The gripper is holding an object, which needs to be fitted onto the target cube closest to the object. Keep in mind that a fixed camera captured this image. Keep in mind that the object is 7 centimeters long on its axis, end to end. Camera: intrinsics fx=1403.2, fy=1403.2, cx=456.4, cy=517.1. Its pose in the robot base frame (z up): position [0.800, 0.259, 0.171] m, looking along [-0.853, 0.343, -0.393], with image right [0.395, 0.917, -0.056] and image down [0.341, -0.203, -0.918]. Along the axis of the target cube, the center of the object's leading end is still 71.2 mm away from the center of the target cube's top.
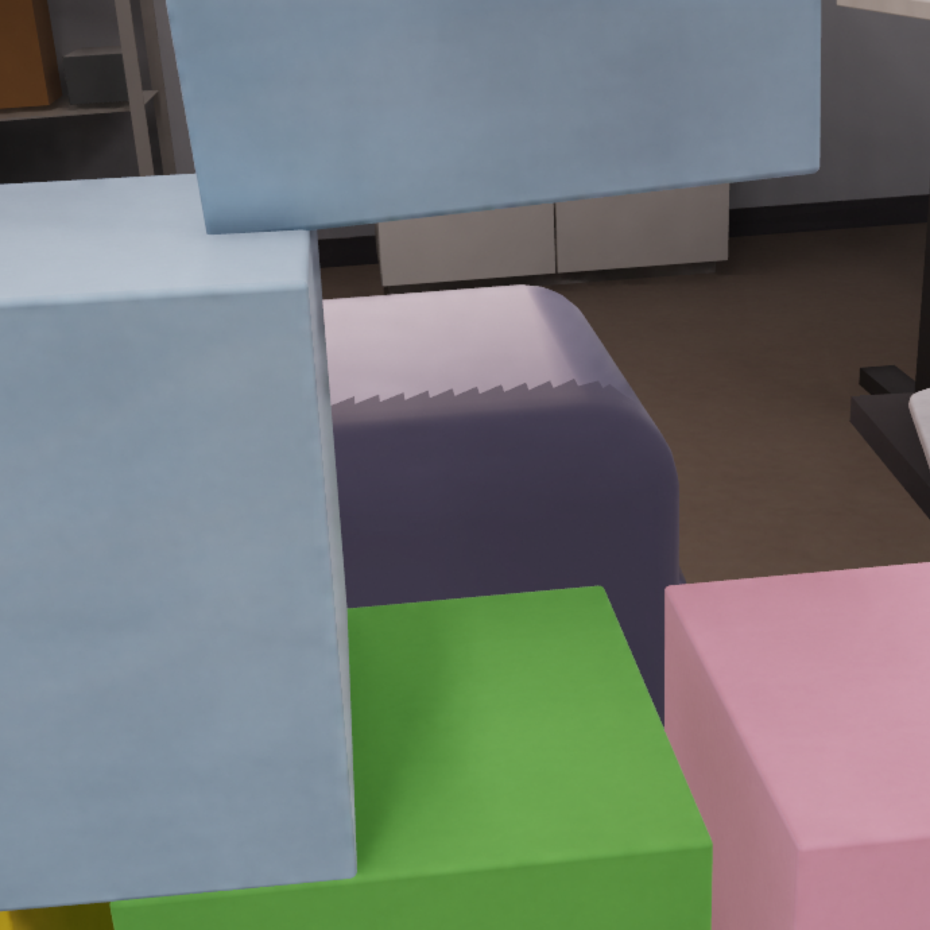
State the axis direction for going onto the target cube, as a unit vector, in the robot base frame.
[0.00, 0.00, -1.00]
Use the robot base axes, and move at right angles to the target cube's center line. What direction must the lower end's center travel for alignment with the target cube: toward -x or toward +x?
+x
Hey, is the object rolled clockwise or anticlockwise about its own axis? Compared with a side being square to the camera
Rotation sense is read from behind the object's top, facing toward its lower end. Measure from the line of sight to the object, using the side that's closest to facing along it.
anticlockwise
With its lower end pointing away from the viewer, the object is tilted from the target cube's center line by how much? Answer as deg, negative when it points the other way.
2
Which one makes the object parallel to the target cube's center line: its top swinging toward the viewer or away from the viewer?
away
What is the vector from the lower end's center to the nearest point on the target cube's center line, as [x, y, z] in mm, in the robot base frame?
[21.5, -11.3, 0.0]
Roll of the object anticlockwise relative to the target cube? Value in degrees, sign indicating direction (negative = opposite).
-2
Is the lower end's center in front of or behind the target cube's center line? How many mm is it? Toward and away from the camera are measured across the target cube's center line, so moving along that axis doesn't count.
24.3 mm behind
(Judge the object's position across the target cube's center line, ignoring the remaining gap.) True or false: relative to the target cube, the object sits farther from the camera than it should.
True
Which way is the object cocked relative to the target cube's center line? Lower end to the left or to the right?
right
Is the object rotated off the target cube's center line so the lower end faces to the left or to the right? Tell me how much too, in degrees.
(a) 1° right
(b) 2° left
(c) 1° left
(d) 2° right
d
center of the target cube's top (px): [504, 704]
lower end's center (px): [490, 154]
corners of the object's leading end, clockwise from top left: [251, 140], [690, 90], [821, 174], [207, 243]
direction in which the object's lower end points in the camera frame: [0.10, 0.90, 0.42]
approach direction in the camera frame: [0.06, 0.92, 0.39]
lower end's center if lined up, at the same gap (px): [478, 187]
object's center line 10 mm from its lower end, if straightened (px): [486, 77]
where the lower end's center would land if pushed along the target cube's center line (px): [511, 623]
